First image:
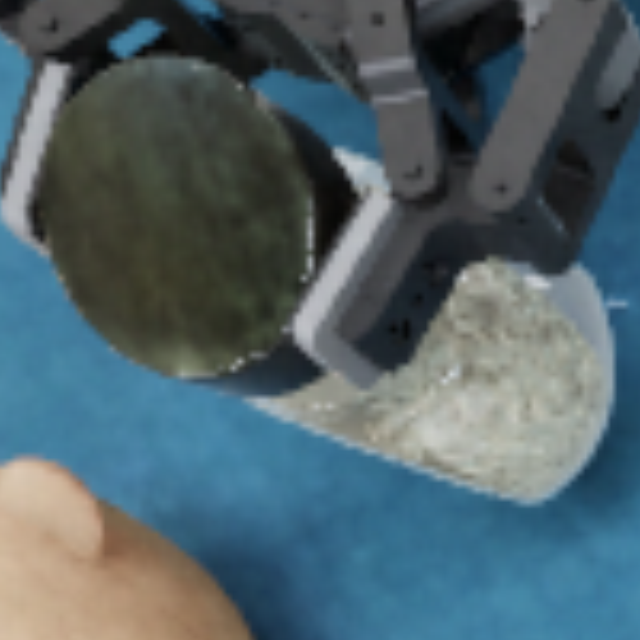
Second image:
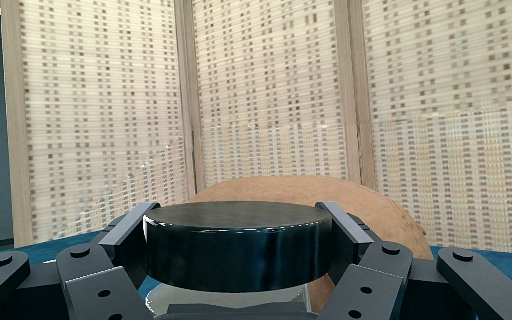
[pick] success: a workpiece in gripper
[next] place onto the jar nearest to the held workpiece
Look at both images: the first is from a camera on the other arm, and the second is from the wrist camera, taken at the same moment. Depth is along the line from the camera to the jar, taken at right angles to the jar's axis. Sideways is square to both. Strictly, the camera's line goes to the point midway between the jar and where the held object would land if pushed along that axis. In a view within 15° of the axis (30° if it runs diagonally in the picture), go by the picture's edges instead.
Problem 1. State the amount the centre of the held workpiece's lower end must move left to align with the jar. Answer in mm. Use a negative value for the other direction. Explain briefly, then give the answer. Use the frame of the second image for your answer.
Leading end at [238, 260], jar at [227, 284]
Gap along the axis ≈ 9.3 mm
Pushed straight on, it lands at [240, 286]
Its miss has a component of 12.8 px right
Scale that way ≈ 2.81 px/mm
Offset = 12.8 / 2.81 = 4.6 mm
Final answer: 4.6
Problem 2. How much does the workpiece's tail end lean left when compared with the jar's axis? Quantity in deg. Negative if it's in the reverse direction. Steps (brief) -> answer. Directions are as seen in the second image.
Leading end at [238, 260]
10 mm back along its center line: [238, 231]
If it were straight, that would be at [235, 232]
The difference has a component of 2.6 px right
At about 2.83 px/mm, that's 2.6 / 2.83 = 0.9 mm
Its tail end leans asin(0.9 / 10) = 5° that way, so its leading end points left
Final answer: -5
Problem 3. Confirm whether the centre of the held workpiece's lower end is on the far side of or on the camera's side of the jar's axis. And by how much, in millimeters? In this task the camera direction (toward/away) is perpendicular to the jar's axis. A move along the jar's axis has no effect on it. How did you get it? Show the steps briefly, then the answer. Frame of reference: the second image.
The second image: leading end at [238, 260], jar at [227, 284]
The first image: leading end at [240, 249], jar at [286, 282]
Let g be the gap along the axis, d the offset away from the second image's camera, and s the offset to the right in the second image
s ≈ 4.6 mm
In the second image it looks 7.9 mm out along the axis: 0.95 g + 0.31 d - 0.01 s = 7.9
In the first image it looks -2.6 mm across the axis (down is positive): 1.0 d + 0.08 s = -2.6
Solving: g = 9.3 mm, d = -3.0 mm
Final answer: 3.0 mm to the camera's side
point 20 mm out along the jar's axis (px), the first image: [224, 254]
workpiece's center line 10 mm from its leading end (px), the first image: [204, 232]
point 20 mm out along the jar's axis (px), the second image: [222, 229]
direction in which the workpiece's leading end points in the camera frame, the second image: [0.00, 1.00, 0.01]
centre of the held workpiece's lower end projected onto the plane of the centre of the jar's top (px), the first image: [269, 262]
